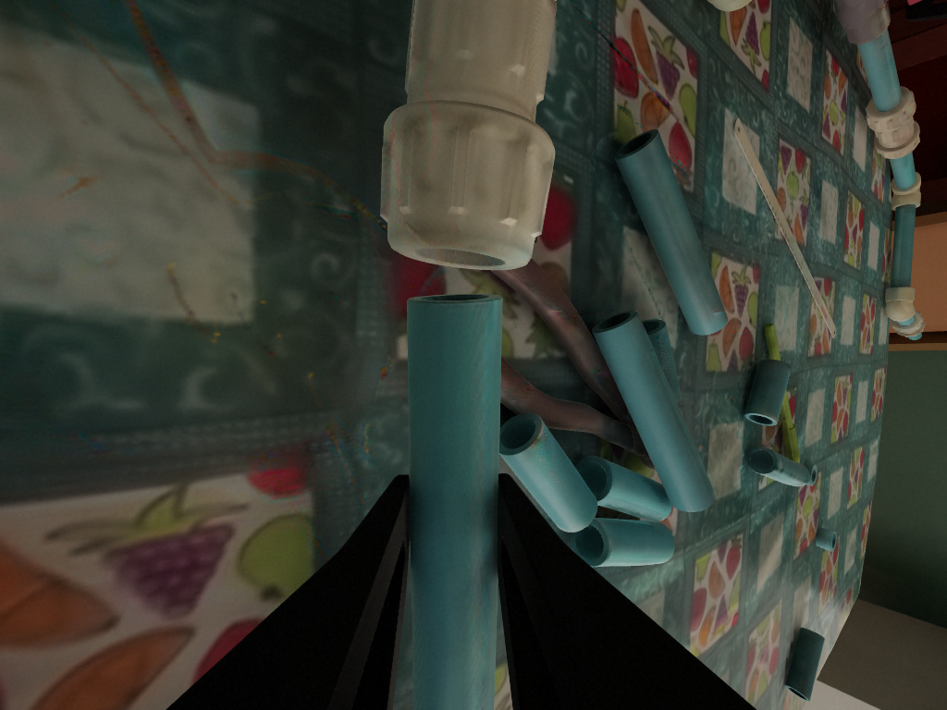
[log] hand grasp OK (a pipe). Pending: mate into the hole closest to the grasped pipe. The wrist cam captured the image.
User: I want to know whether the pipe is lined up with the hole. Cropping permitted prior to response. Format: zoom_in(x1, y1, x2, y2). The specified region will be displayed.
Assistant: zoom_in(170, 80, 730, 640)
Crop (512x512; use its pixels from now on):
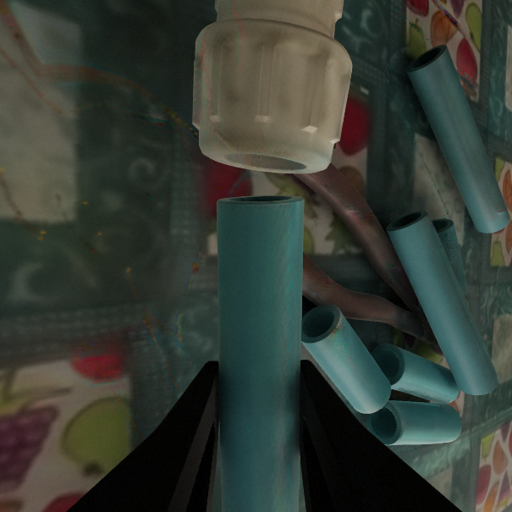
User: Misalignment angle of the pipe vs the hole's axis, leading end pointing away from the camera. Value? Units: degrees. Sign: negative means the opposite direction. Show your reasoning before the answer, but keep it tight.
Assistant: If it were straight, the pipe would be seen about 85° from end-on
It's seen about 93° from end-on
Its rear end leans 93 - 85 = 8° away from the camera, so its leading end points towards the camera
So: -8
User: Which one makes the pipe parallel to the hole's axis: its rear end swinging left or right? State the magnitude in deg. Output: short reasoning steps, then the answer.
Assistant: Leading end at [260, 196]
50 mm back along its center line: [259, 388]
If it were straight, that would be at [238, 399]
The difference has a component of 20.1 px right
At about 3.93 px/mm, that's 20.1 / 3.93 = 5.1 mm
Its rear end leans asin(5.1 / 50) = 6° that way, so its leading end points left
So: left, 6°
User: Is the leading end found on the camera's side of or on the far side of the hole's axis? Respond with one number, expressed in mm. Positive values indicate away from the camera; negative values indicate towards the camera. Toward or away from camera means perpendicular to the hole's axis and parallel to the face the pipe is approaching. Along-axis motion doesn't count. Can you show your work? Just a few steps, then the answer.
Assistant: Leading end at [260, 196], hole at [264, 163]
Gap along the axis ≈ 10.0 mm
Pushed straight in, it lands at [265, 154]
Its miss has a component of 8.6 px towards the camera
Scale that way ≈ 0.7 px/mm
Offset = 8.6 / 0.7 = 12.3 mm
So: -12.3
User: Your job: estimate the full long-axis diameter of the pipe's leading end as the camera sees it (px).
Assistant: 87 px
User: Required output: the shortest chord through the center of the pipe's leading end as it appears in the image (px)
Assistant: 4 px
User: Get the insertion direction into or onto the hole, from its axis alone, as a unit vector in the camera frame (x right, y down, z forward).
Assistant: [0.11, -0.99, -0.05]
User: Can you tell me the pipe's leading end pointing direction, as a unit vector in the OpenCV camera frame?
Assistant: [0.01, -0.98, -0.18]
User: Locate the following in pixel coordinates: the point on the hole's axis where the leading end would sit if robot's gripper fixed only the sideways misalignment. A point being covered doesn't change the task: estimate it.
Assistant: [260, 200]
